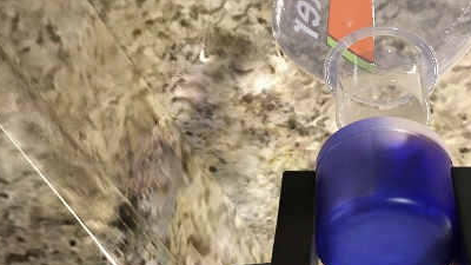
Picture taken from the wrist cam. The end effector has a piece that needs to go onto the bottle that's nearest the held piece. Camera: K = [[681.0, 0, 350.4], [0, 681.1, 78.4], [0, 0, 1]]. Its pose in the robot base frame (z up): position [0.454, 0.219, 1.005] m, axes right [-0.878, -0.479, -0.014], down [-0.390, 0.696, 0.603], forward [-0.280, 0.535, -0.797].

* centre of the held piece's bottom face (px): [383, 167]
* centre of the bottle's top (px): [382, 117]
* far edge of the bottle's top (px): [384, 152]
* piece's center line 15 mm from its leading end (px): [386, 218]
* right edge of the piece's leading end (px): [452, 165]
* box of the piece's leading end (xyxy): [315, 115, 452, 213]
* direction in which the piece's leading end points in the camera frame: [0.00, -0.60, 0.80]
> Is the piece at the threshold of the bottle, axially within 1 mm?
no
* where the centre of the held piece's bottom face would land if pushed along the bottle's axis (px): [381, 93]
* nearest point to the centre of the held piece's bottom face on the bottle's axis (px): [385, 193]
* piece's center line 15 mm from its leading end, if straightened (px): [385, 218]
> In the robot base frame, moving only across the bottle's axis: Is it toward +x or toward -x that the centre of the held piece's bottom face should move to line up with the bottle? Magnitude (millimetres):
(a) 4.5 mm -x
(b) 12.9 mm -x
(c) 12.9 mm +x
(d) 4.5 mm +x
a
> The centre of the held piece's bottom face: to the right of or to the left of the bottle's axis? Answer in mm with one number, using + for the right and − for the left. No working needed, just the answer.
-0.2
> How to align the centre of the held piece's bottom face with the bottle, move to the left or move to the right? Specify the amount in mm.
right, 0.2 mm
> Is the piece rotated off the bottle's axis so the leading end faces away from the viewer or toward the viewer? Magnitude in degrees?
toward, 0.1 deg
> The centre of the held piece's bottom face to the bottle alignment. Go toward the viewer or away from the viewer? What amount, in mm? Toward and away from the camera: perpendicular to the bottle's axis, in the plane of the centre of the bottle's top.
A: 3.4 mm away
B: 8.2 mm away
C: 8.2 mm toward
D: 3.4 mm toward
B
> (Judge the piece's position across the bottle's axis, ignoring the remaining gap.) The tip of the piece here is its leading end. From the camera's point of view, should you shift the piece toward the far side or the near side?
The far side
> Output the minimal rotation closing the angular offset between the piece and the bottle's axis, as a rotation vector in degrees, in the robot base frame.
[0, 1, 0]
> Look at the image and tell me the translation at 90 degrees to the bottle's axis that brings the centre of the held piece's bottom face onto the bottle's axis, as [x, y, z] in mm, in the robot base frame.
[-4.5, 6.9, 0.0]
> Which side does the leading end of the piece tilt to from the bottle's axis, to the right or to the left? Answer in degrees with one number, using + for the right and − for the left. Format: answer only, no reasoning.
-0.6
